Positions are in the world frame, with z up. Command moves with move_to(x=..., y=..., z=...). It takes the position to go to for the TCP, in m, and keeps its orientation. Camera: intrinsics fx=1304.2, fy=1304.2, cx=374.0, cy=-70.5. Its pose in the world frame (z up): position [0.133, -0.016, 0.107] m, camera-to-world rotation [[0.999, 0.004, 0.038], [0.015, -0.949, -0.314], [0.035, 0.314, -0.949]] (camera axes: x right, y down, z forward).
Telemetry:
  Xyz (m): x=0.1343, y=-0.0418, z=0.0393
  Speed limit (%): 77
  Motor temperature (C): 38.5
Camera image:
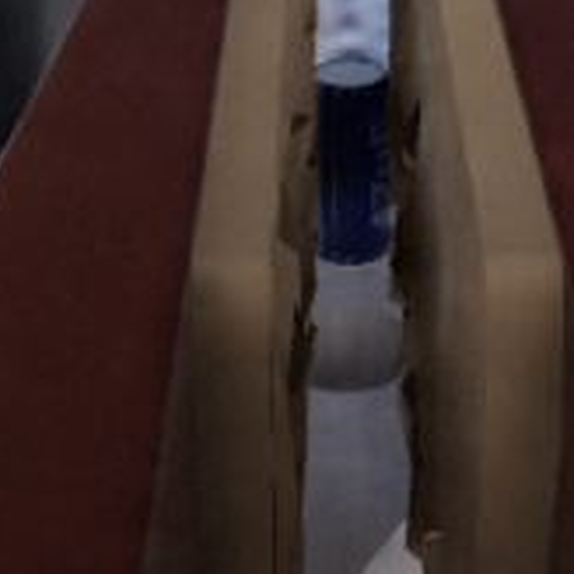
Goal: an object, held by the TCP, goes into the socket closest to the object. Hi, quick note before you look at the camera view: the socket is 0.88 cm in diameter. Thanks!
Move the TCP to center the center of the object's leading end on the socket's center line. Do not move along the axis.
move_to(x=0.1342, y=-0.0418, z=0.0350)
